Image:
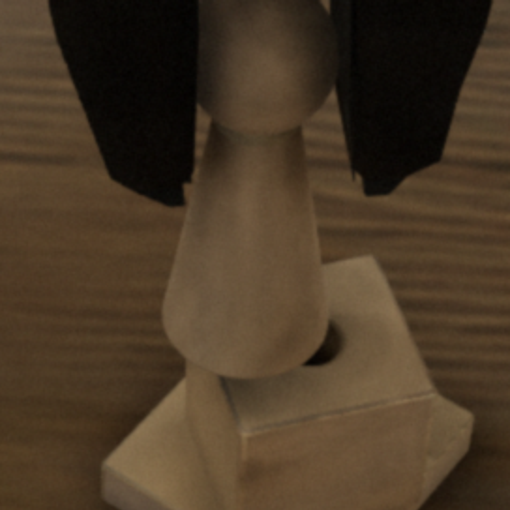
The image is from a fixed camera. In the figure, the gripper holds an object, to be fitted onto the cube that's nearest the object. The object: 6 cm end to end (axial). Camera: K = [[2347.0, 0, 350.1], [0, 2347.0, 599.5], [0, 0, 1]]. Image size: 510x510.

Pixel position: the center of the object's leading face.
(245,318)

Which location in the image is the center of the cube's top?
(310,340)

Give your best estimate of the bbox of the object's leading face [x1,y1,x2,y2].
[162, 258, 327, 381]

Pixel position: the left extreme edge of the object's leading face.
(162,312)

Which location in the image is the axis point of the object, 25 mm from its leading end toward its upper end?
(252,194)

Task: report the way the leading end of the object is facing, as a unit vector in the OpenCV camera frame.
[-0.08, 0.58, 0.81]

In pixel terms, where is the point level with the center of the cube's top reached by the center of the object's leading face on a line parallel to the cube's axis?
(243,355)

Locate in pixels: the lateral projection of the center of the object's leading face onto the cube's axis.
(313,303)

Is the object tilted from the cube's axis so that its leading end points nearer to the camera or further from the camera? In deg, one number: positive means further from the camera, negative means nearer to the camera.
-1.2

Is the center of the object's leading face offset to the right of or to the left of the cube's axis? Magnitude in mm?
9.9 mm left

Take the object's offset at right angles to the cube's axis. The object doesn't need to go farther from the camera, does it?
Yes, it does.

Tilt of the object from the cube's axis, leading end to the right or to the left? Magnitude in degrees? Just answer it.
0.5° left

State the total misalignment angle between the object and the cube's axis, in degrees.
1.3
